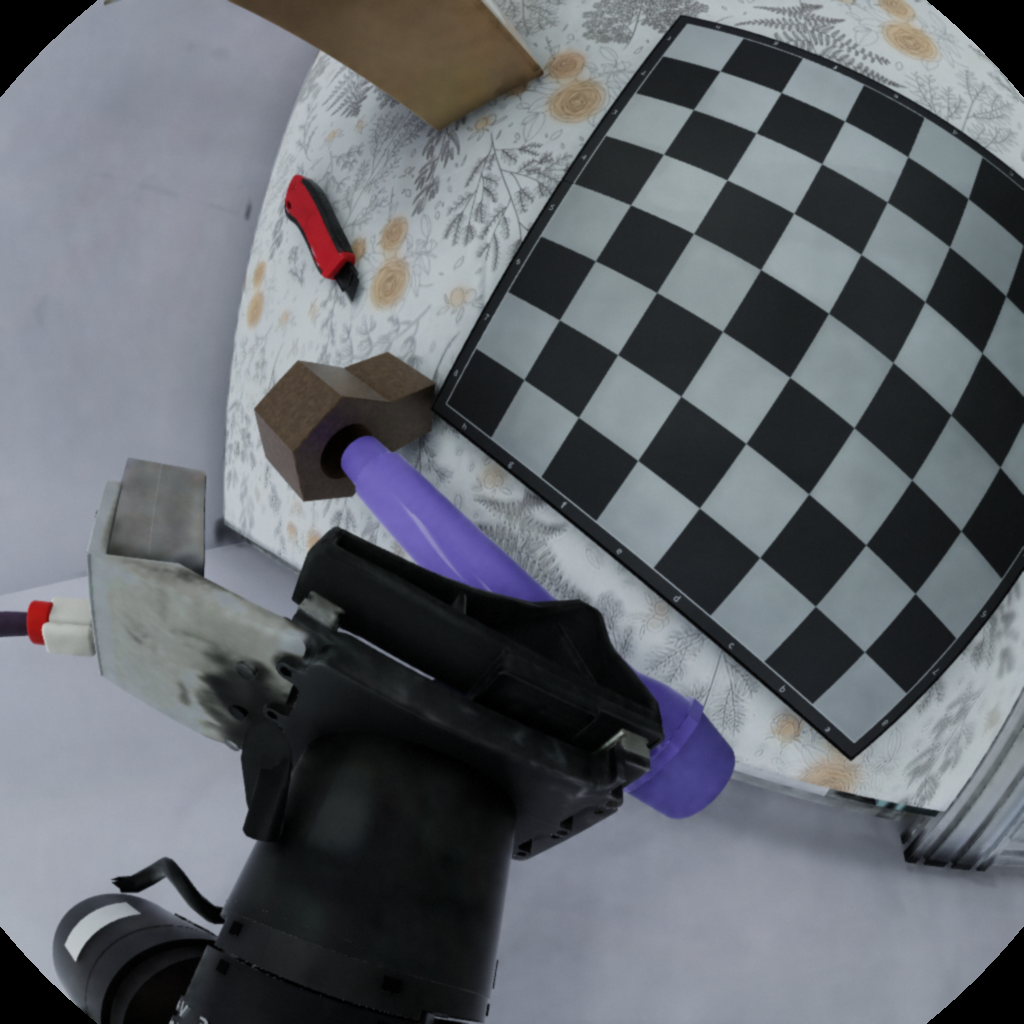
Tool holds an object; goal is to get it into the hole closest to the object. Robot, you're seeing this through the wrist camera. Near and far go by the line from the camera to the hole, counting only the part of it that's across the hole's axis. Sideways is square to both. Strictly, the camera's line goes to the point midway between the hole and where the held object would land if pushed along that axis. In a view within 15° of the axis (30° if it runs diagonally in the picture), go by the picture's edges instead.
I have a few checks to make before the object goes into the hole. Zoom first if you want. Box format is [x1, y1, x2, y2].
[300, 360, 530, 590]
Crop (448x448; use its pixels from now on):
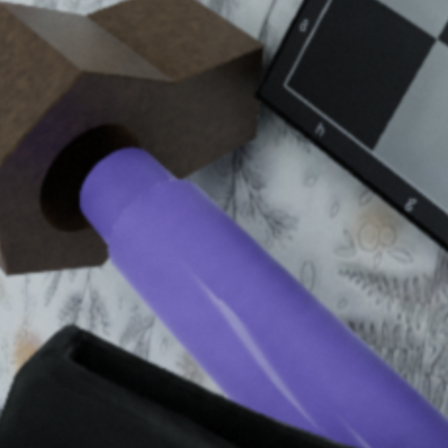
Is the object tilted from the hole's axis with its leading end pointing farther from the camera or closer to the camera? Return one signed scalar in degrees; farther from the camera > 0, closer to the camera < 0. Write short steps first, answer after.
If it were straight, the object would be seen about 51° from end-on
It's seen about 51° from end-on
Its back end leans 51 - 51 = 0°
So: 0
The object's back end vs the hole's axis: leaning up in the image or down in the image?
down
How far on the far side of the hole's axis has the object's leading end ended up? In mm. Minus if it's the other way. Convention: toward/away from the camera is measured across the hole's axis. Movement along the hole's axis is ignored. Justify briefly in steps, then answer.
Leading end at (115,183), hole at (92,178)
Gap along the axis ≈ 7.1 mm
Pushed straight in, it lands at (101,170)
Its miss has a component of 1.1 px farther from the camera
Scale that way ≈ 2.27 px/mm
Offset = 1.1 / 2.27 = 0.5 mm
So: 0.5
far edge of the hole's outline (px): (120,204)
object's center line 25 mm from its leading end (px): (165,236)
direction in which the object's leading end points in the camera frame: [-0.70, -0.63, 0.35]
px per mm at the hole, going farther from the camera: 2.3
